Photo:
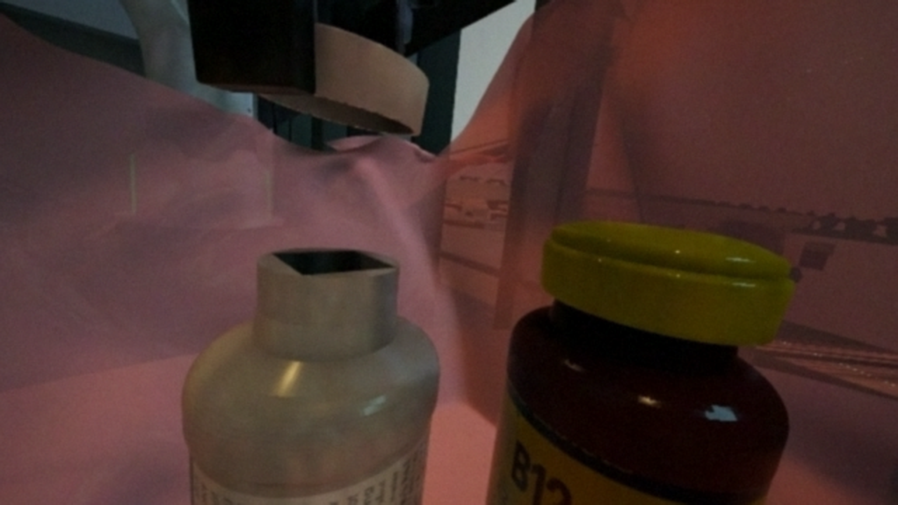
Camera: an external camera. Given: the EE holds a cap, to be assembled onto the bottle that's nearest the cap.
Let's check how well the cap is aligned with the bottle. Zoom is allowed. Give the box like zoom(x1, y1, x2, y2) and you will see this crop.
zoom(140, 0, 490, 350)
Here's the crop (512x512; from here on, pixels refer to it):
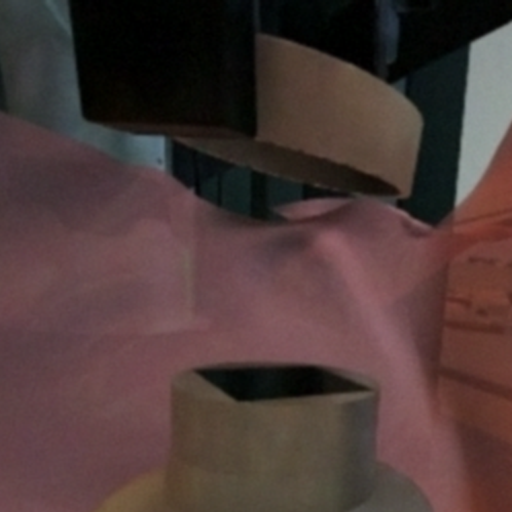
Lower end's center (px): (297, 168)
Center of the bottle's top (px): (283, 379)
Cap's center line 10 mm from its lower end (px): (305, 106)
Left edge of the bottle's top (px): (171, 375)
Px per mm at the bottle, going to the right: 6.7
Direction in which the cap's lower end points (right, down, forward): [-0.20, 0.96, 0.21]
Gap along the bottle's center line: 34 mm
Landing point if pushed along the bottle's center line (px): (287, 365)
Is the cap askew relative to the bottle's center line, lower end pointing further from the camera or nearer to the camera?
Further
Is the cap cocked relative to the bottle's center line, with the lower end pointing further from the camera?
Yes
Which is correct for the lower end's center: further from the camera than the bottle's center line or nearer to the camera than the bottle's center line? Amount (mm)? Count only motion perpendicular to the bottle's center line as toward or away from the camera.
Further, 12 mm
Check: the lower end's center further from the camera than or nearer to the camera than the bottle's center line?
Further
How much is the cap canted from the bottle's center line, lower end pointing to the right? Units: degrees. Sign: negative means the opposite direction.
-4
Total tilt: 6°
